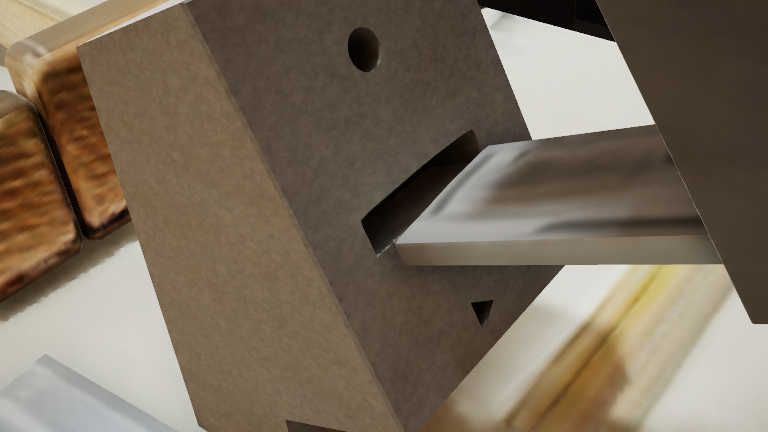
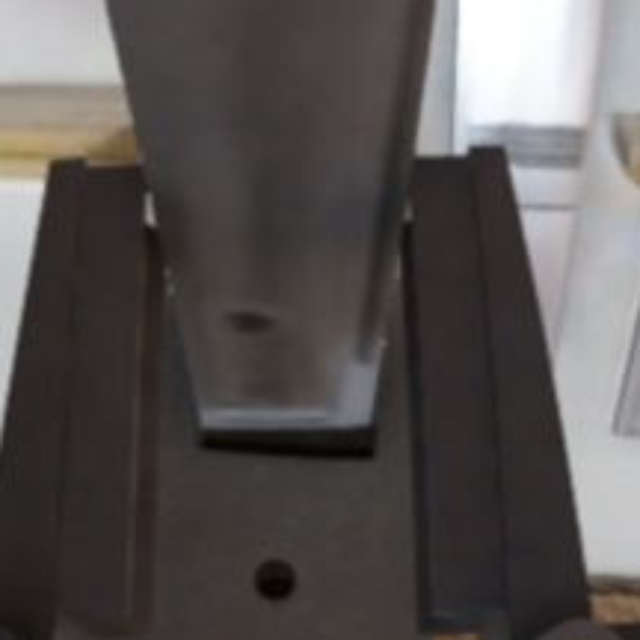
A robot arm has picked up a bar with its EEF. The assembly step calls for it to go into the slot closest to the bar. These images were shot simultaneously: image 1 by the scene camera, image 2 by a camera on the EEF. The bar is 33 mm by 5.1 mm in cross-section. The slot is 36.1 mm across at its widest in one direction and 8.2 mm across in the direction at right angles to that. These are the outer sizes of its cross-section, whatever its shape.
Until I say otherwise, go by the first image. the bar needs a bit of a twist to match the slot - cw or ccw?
cw
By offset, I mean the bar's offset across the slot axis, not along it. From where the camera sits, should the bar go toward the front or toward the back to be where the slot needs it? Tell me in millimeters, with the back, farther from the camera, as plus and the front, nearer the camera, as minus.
-1.9 mm
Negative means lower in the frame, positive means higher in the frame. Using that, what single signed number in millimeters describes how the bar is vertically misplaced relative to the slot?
-2.9 mm
